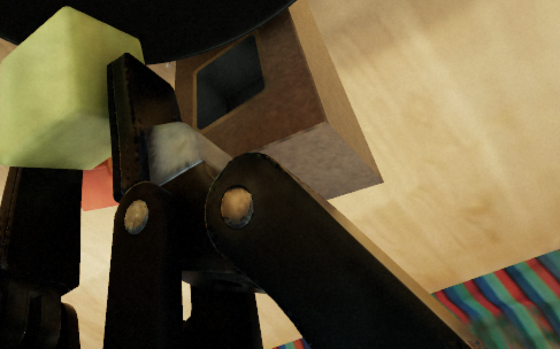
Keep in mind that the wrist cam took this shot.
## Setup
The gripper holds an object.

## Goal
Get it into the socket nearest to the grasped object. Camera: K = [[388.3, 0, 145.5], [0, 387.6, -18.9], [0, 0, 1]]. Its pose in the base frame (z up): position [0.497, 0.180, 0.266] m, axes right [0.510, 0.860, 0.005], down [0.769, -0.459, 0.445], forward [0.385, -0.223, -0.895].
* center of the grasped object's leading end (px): [116, 102]
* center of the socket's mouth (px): [227, 79]
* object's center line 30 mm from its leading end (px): [43, 83]
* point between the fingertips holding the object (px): [93, 107]
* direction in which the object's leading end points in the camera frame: [0.59, 0.38, 0.71]
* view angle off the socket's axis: 52 deg
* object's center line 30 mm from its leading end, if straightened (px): [45, 44]
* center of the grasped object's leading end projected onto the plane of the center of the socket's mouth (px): [187, 159]

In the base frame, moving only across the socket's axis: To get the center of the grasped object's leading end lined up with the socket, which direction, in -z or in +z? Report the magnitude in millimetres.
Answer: -z, 23.4 mm

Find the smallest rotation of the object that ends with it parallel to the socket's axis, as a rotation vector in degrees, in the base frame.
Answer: [5, -27, 0]

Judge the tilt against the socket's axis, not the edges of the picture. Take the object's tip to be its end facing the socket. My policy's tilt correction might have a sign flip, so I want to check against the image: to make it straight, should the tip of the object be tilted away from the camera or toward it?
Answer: The tip should be tilted toward the camera.

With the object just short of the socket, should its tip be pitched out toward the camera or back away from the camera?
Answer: Out toward the camera

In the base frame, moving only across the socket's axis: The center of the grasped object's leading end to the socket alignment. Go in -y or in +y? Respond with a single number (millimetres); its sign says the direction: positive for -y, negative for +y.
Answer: -22.4

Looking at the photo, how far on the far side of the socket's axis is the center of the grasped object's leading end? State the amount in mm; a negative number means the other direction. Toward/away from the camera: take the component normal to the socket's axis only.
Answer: -10.2

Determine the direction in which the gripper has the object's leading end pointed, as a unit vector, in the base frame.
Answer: [0.87, 0.18, -0.46]
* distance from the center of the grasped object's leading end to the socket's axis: 32.7 mm
